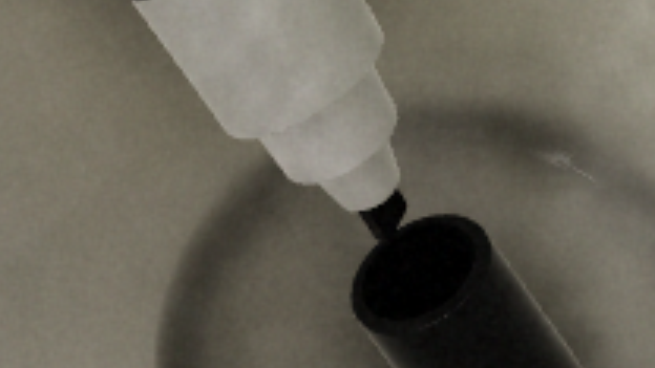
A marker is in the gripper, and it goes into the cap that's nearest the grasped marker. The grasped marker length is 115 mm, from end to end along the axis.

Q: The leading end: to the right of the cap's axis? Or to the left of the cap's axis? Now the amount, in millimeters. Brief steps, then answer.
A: Leading end at [392, 232], cap at [416, 270]
Gap along the axis ≈ 6.4 mm
Pushed straight in, it lands at [419, 270]
Its miss has a component of 1.8 px to the right
Scale that way ≈ 9.25 px/mm
Offset = 1.8 / 9.25 = 0.2 mm
So: right, 0.2 mm
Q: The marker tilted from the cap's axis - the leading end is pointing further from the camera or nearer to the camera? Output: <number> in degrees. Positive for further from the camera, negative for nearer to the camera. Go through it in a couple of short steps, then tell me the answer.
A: Leading end at [392, 232]
20 mm back along its center line: [294, 78]
If it were straight, that would be at [290, 86]
The difference has a component of 4.4 px further from the camera
At about 4.66 px/mm, that's 4.4 / 4.66 = 0.9 mm
Its back end leans asin(0.9 / 20) = 3° that way, so its leading end points nearer to the camera
So: -3
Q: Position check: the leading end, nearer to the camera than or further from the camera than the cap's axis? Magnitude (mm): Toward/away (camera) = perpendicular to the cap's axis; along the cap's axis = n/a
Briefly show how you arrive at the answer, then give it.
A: Leading end at [392, 232], cap at [416, 270]
Gap along the axis ≈ 6.4 mm
Pushed straight in, it lands at [419, 270]
Its miss has a component of 1.4 px nearer to the camera
Scale that way ≈ 6.17 px/mm
Offset = 1.4 / 6.17 = 0.2 mm
So: nearer, 0.2 mm
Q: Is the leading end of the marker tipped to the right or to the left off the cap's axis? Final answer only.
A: left
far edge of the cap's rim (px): [394, 238]
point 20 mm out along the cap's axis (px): [324, 138]
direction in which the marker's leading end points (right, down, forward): [0.50, 0.70, 0.51]
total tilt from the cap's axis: 3°
